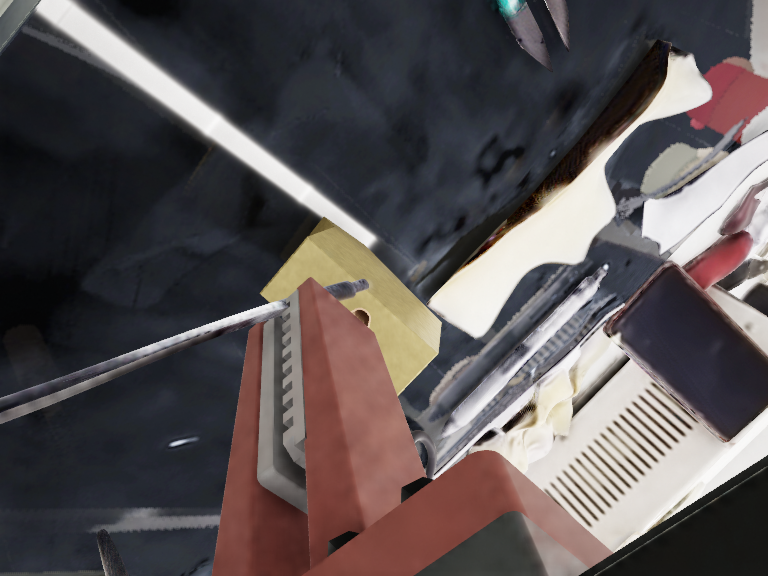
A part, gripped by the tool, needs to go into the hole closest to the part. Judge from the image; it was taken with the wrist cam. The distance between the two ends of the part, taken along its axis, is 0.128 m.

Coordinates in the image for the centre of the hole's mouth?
(359, 319)
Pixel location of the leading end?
(365, 283)
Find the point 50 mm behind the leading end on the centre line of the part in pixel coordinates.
(251, 322)
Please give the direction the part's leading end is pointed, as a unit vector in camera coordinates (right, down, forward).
[0.37, -0.14, 0.92]
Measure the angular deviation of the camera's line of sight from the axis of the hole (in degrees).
16°
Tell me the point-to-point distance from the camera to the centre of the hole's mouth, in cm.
15.8 cm
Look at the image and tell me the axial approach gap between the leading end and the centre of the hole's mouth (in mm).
5.4 mm
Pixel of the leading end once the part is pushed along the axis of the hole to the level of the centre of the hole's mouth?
(368, 280)
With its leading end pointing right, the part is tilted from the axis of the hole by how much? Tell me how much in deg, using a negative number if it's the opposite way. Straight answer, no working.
15
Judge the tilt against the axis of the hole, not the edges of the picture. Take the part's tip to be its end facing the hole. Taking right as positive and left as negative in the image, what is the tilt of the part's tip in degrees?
15°
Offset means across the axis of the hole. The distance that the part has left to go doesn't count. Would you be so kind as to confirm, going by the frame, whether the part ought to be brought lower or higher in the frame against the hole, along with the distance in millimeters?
Lower, 10.6 mm
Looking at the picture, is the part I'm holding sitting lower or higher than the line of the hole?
higher
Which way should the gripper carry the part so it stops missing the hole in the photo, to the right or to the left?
It should carry it to the left.
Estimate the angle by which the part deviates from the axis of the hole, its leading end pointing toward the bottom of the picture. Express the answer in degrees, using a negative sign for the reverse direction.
1
